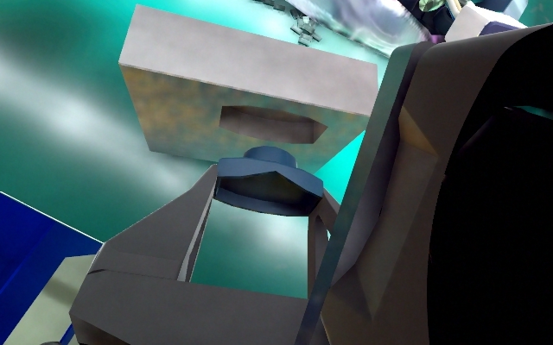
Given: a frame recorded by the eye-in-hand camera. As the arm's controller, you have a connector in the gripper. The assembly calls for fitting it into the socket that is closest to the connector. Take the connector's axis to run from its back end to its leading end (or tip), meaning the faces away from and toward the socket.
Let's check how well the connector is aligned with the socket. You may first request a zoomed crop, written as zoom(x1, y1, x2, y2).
zoom(180, 50, 370, 240)
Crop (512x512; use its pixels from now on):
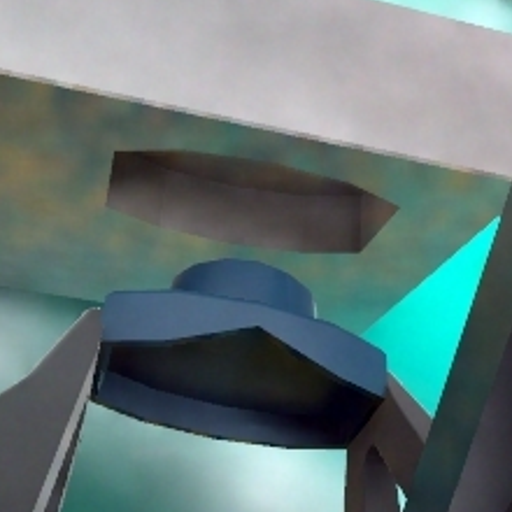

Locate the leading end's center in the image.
(243, 295)

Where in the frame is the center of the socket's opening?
(248, 207)

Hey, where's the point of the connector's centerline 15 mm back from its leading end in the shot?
(237, 359)

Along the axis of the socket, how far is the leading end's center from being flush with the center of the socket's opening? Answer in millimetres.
18 mm

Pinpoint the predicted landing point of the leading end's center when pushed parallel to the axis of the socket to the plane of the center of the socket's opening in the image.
(250, 213)

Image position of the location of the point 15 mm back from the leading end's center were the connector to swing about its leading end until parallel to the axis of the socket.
(236, 369)

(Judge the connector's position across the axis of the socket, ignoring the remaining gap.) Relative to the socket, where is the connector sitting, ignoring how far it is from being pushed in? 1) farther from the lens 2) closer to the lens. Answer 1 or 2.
1

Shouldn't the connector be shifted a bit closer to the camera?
Yes

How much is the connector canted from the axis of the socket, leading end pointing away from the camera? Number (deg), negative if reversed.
+16

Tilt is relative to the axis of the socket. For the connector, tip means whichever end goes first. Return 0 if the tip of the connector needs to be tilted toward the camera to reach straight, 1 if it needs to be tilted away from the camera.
0
